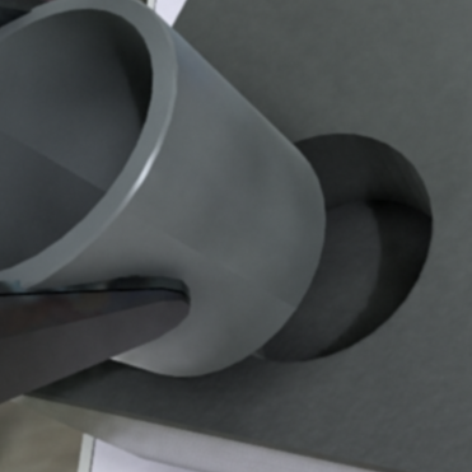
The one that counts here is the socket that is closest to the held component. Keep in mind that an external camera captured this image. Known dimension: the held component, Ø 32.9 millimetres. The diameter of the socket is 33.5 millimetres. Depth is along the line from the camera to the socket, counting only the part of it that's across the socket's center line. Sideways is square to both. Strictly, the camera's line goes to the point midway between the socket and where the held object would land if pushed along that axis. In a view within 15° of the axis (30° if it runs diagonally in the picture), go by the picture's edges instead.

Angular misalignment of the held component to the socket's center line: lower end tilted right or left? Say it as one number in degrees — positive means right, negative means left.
7.5

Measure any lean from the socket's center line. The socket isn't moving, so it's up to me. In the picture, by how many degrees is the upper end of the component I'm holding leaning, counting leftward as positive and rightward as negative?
7.5°

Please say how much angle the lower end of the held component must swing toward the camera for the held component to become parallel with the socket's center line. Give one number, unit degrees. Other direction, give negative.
3.0

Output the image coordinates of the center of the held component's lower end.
(211, 243)

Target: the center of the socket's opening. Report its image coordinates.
(312, 236)

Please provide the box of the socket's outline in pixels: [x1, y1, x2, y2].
[198, 133, 431, 362]

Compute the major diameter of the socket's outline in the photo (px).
256 px

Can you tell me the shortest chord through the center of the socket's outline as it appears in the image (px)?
203 px

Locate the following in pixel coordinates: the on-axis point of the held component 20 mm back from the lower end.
(112, 183)

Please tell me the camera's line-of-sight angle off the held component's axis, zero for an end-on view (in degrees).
38.8°

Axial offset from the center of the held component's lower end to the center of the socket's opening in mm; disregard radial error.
5.8 mm

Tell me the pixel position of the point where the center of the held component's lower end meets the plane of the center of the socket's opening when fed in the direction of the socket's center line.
(230, 262)

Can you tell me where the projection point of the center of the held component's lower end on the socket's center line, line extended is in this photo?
(296, 215)
